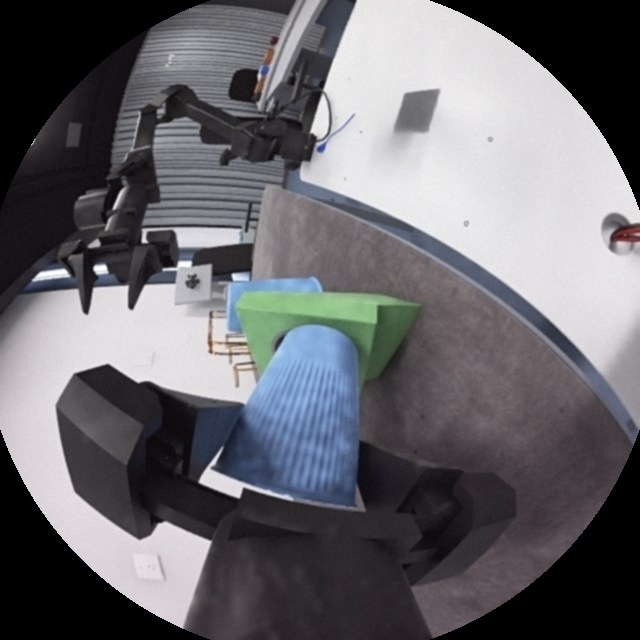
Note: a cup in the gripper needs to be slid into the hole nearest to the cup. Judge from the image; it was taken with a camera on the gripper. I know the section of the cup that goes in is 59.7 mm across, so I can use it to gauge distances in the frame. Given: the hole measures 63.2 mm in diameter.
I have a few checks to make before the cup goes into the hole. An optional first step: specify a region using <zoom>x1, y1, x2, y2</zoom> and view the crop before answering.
<zoom>190, 240, 480, 530</zoom>
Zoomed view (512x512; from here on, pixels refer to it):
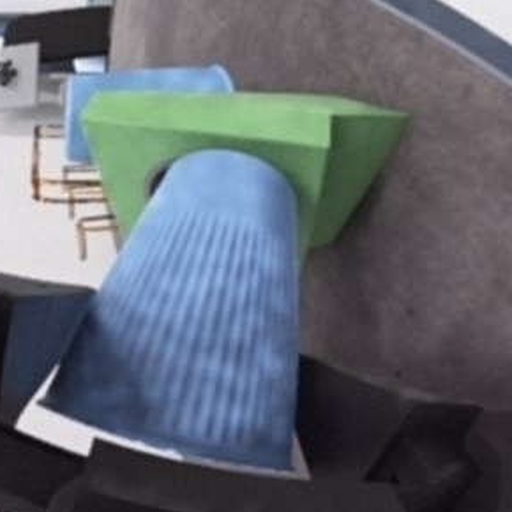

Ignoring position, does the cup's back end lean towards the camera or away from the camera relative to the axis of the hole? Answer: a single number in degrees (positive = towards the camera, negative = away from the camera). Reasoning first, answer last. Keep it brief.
Leading end at [230, 194]
50 mm back along its center line: [202, 298]
If it were straight, that would be at [203, 298]
The difference has a component of 0.1 px away from the camera
At about 1.02 px/mm, that's 0.1 / 1.02 = 0.1 mm
Its back end leans asin(0.1 / 50) = 0° that way
Answer: 0

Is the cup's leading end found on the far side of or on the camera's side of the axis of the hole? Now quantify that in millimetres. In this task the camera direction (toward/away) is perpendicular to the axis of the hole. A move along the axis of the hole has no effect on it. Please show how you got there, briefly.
Leading end at [230, 194], hole at [211, 206]
Gap along the axis ≈ 6.7 mm
Pushed straight in, it lands at [233, 182]
Its miss has a component of 28.9 px towards the camera
Scale that way ≈ 1.29 px/mm
Offset = 28.9 / 1.29 = 22.4 mm
Answer: 22.4 mm to the camera's side

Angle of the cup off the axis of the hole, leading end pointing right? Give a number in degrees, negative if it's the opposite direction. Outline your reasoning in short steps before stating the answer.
Leading end at [230, 194]
50 mm back along its center line: [202, 298]
If it were straight, that would be at [203, 298]
The difference has a component of 0.4 px left
At about 2.74 px/mm, that's 0.4 / 2.74 = 0.1 mm
Its back end leans asin(0.1 / 50) = 0° that way
Answer: 0
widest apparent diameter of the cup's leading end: 131 px
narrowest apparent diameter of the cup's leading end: 80 px
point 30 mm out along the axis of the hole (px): [196, 259]
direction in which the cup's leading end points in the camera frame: [0.20, -0.69, 0.70]
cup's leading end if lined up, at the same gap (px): [208, 217]
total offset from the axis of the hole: 23.5 mm
